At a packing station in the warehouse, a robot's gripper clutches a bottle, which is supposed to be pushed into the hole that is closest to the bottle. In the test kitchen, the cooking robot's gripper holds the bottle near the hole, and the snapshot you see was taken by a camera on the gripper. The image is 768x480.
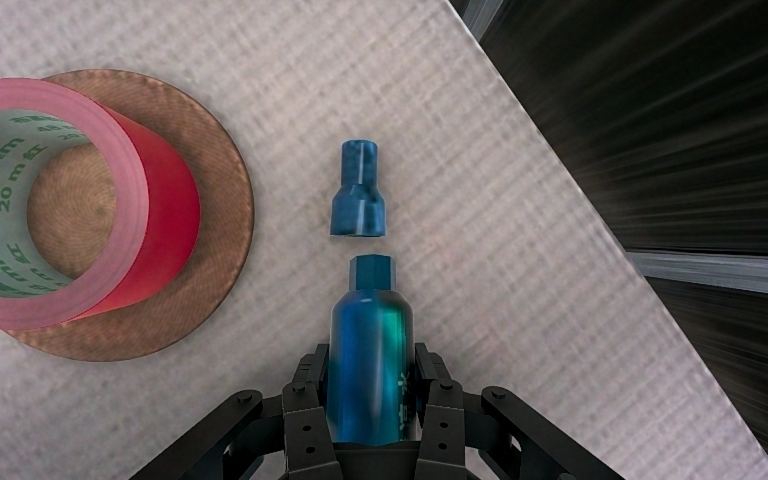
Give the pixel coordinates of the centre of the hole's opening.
(358, 236)
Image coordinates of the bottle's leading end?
(372, 260)
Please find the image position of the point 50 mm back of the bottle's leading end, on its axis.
(372, 364)
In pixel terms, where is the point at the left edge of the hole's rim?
(333, 235)
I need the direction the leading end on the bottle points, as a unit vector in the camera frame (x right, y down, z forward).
[0.00, -0.94, 0.34]
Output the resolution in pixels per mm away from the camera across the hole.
0.1
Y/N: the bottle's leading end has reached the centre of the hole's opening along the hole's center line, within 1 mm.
no
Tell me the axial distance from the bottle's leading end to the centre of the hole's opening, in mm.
13 mm
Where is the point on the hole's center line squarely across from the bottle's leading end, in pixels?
(357, 260)
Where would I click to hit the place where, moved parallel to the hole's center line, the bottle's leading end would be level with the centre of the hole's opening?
(373, 236)
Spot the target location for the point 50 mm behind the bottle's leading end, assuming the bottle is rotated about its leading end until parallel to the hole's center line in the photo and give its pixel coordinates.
(371, 358)
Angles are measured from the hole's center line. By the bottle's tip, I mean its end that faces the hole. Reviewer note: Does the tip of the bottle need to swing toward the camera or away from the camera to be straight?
The tip needs to swing 20° toward the camera.
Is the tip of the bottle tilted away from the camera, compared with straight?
Yes
